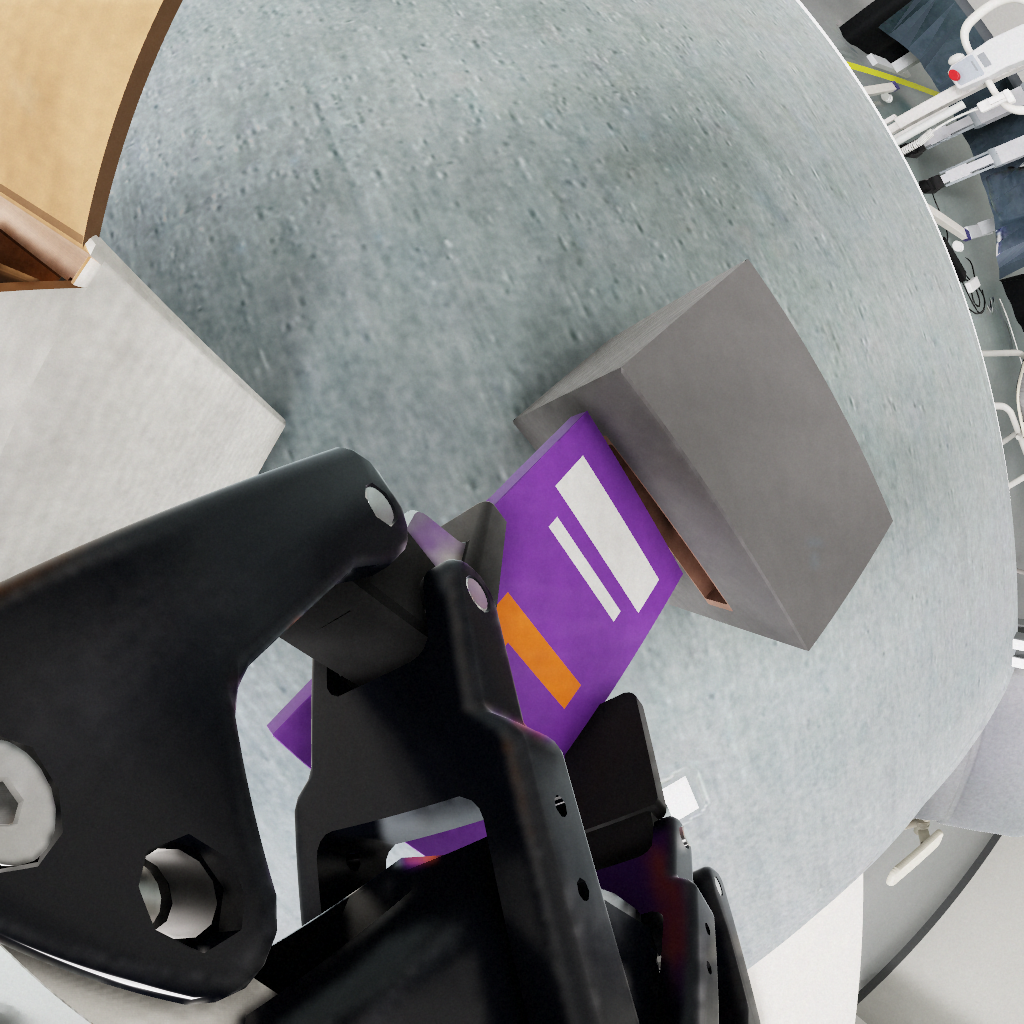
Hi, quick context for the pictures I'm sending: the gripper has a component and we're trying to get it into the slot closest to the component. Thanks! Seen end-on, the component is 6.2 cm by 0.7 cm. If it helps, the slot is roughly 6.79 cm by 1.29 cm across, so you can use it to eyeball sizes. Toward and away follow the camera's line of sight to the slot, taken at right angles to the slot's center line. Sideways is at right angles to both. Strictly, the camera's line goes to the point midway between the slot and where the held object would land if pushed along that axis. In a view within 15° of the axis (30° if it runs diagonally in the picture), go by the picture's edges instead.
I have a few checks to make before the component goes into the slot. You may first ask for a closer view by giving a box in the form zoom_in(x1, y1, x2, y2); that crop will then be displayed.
zoom_in(400, 270, 870, 740)
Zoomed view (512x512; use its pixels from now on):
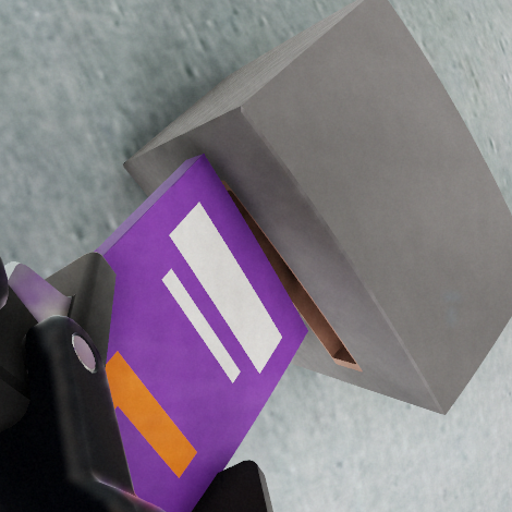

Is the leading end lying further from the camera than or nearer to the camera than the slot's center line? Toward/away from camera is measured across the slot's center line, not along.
nearer

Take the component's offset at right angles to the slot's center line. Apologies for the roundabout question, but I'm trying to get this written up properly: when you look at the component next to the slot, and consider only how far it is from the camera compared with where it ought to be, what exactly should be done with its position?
Move it farther from the camera

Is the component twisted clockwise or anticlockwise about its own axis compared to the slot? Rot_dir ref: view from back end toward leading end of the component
clockwise

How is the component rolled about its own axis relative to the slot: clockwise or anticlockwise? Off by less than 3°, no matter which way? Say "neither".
clockwise

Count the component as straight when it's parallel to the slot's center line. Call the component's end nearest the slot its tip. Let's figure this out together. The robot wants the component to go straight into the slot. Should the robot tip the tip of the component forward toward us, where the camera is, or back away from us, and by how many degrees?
Forward toward us, 20 degrees.

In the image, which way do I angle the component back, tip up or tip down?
Tip down

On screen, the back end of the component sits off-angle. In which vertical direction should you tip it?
Up

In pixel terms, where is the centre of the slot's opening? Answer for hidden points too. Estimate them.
(288, 282)

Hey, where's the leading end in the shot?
(252, 249)

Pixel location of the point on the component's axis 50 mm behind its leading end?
(152, 382)

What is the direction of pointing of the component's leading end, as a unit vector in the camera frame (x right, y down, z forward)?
[0.58, -0.62, 0.53]

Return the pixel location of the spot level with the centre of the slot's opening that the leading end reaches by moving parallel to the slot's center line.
(262, 240)

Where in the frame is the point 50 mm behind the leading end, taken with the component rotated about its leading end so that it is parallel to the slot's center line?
(122, 377)
